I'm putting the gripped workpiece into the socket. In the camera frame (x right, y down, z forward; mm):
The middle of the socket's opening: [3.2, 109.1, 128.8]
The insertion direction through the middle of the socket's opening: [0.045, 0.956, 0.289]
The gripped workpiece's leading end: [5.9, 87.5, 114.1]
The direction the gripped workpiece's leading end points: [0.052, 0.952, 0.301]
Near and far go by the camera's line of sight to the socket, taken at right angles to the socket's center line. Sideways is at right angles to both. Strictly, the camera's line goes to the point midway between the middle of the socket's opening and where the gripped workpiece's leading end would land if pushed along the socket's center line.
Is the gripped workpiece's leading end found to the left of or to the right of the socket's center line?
right
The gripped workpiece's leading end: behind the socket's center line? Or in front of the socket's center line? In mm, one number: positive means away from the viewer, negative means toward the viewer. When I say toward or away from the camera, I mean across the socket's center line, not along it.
-8
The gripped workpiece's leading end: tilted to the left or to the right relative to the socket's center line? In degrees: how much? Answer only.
0 degrees
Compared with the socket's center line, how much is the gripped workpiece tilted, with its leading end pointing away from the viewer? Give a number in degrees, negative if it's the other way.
+1
